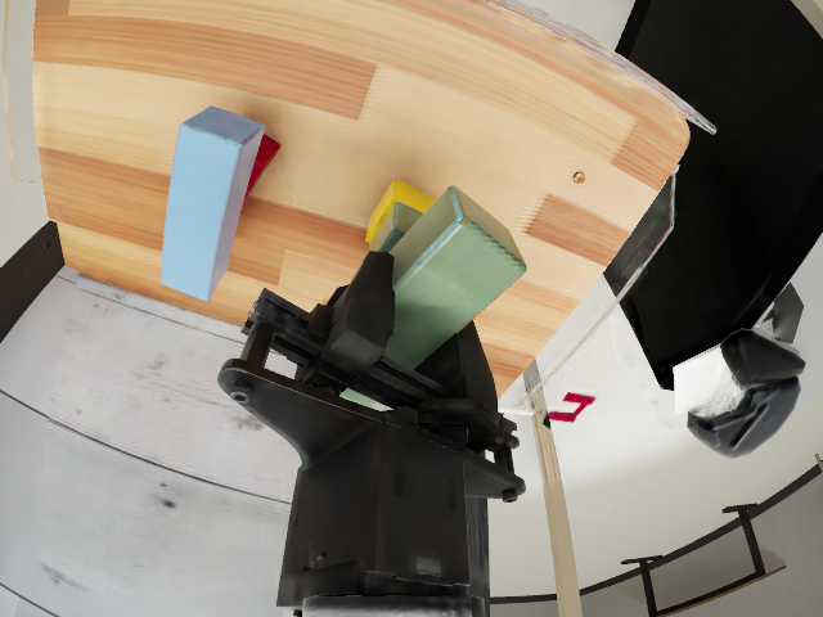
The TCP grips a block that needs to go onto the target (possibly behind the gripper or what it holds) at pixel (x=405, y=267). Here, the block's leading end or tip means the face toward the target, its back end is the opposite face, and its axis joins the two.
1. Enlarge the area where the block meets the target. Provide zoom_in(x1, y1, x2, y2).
zoom_in(250, 110, 540, 400)
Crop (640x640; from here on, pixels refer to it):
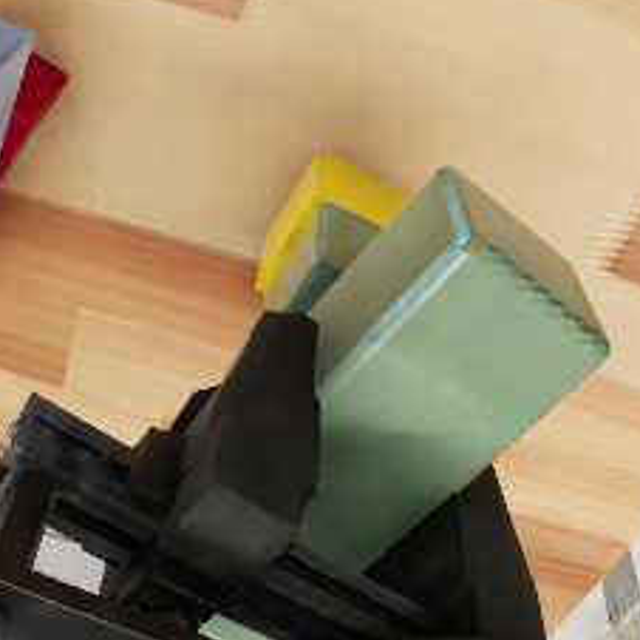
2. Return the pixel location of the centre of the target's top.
(344, 347)
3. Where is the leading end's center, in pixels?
(344, 386)
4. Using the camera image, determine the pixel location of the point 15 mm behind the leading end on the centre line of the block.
(347, 437)
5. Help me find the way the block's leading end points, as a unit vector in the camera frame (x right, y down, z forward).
[-0.04, -0.61, 0.79]
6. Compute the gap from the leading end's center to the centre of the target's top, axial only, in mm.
17.9
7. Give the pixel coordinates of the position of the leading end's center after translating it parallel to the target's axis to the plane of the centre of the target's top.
(347, 330)
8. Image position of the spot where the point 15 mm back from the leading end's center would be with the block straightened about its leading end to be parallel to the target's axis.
(342, 441)
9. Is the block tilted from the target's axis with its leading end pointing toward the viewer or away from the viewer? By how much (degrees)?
3.7° away
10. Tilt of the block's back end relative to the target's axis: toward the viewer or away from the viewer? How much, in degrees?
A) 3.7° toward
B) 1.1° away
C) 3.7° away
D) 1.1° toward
A
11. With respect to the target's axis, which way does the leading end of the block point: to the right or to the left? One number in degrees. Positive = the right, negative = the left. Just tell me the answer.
-3.3
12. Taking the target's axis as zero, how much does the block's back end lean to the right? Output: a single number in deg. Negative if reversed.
3.3
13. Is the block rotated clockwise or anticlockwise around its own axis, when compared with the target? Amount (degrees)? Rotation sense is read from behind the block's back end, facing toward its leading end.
13.5° clockwise
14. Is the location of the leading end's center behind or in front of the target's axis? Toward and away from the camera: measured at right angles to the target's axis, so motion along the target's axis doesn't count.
in front
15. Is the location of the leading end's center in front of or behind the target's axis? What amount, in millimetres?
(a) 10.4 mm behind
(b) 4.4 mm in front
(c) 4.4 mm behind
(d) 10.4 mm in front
b
